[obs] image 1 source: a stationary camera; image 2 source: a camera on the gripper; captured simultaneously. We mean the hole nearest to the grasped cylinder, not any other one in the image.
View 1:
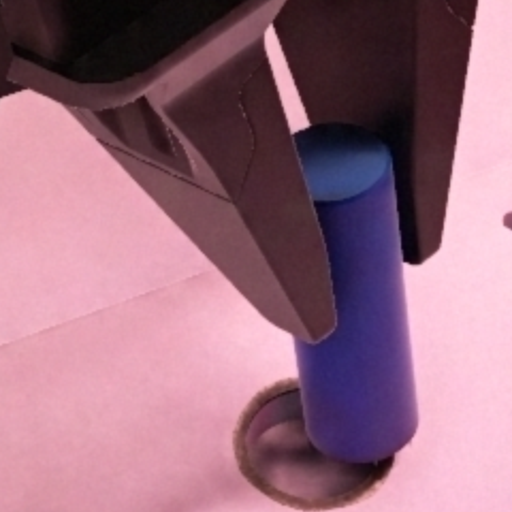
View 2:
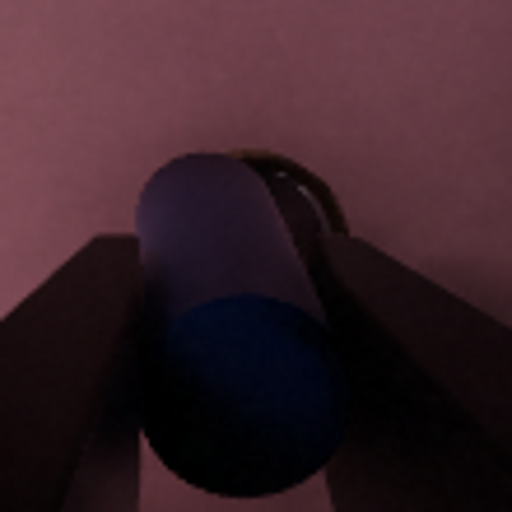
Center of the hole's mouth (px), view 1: (313, 442)
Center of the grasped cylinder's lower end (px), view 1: (362, 423)
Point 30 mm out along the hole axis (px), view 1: (328, 317)
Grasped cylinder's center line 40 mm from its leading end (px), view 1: (335, 213)
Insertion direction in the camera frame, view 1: [-0.01, 0.58, 0.81]
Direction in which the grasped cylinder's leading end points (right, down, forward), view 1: [0.14, 0.70, 0.70]
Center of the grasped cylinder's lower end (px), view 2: (205, 219)
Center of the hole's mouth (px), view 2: (253, 249)
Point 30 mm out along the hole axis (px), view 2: (285, 272)
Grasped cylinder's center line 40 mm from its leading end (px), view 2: (235, 353)
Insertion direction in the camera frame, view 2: [0.02, 0.07, 1.00]
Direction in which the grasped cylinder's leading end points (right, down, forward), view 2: [0.01, -0.16, 0.99]
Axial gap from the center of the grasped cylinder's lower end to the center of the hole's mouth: 3 mm
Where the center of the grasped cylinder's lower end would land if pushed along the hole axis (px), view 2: (203, 218)
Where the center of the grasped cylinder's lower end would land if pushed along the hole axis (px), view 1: (360, 436)
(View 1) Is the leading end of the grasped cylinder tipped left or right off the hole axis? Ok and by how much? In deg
Right, 10°
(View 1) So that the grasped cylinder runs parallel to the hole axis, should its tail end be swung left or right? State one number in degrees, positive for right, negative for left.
10
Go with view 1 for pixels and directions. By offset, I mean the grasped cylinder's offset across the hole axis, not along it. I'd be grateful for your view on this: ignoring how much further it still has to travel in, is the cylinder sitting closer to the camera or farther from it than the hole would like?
farther
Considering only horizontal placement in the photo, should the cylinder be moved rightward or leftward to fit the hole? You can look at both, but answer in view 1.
It should be moved leftward.
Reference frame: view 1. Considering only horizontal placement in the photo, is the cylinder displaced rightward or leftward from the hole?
It's displaced rightward.
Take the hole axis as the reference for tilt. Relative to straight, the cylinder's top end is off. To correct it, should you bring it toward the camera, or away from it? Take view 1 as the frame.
toward
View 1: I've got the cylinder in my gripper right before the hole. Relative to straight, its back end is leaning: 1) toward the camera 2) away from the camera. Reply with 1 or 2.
2
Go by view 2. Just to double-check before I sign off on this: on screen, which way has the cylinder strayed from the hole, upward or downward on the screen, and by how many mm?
Upward, 4 mm
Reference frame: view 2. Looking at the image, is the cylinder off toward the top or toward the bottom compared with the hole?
It's off toward the top of the image.
